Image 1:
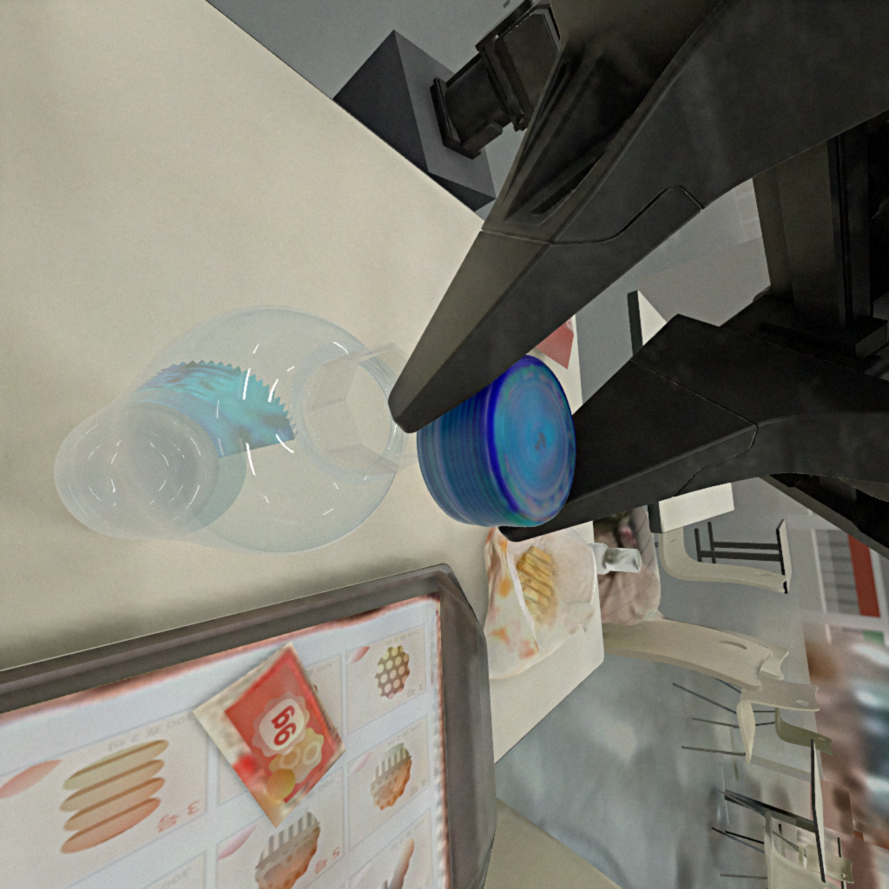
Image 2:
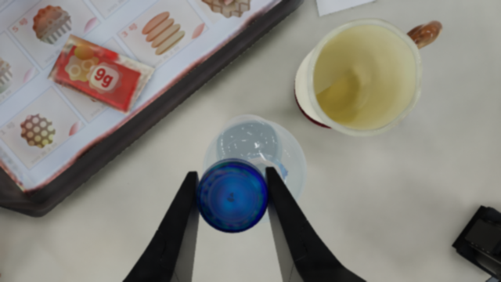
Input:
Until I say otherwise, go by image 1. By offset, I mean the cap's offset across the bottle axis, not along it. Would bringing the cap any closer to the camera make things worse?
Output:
No

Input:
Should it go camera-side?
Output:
Yes.

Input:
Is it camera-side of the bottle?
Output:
No.

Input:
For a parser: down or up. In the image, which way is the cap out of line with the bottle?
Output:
down

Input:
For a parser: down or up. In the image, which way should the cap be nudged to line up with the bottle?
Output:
up

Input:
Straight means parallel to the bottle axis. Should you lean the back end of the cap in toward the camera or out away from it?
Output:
away

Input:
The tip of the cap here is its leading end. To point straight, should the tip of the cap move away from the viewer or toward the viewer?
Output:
toward

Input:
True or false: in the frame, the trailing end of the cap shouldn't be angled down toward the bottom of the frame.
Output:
True

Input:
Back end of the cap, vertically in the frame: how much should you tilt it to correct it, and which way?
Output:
2°, up
